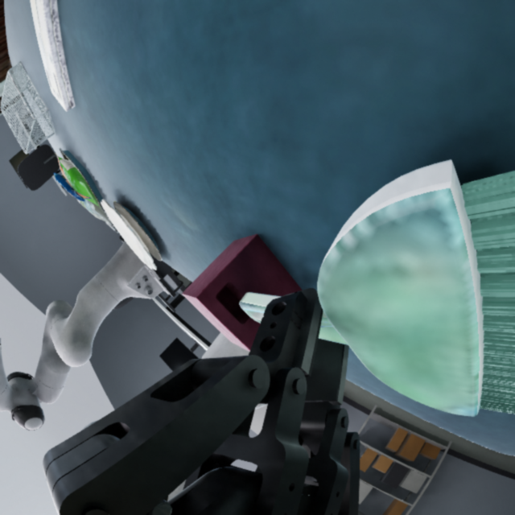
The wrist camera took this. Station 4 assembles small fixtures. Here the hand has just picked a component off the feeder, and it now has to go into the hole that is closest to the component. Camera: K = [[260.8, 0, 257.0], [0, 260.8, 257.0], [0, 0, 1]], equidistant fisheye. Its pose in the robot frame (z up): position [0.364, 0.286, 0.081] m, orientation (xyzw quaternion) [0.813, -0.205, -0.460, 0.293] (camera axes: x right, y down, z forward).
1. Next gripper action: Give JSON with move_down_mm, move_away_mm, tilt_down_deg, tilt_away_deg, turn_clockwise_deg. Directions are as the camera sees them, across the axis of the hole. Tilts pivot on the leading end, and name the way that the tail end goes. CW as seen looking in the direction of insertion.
{"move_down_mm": -0.6, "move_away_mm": -6.5, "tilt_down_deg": 0, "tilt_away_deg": -7, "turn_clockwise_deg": 3}

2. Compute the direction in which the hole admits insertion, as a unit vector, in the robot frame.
[-1.00, 0.00, 0.00]

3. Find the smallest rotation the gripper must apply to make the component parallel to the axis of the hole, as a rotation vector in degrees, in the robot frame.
[0, -4, 6]

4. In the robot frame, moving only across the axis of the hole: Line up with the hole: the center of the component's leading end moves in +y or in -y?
+y
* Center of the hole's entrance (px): (236, 303)
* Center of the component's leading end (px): (248, 307)
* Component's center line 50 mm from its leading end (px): (308, 319)
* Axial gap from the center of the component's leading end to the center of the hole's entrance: 0.52 cm
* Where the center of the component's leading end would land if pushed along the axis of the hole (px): (245, 306)
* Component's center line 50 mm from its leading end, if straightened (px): (300, 317)
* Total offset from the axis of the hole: 0.65 cm
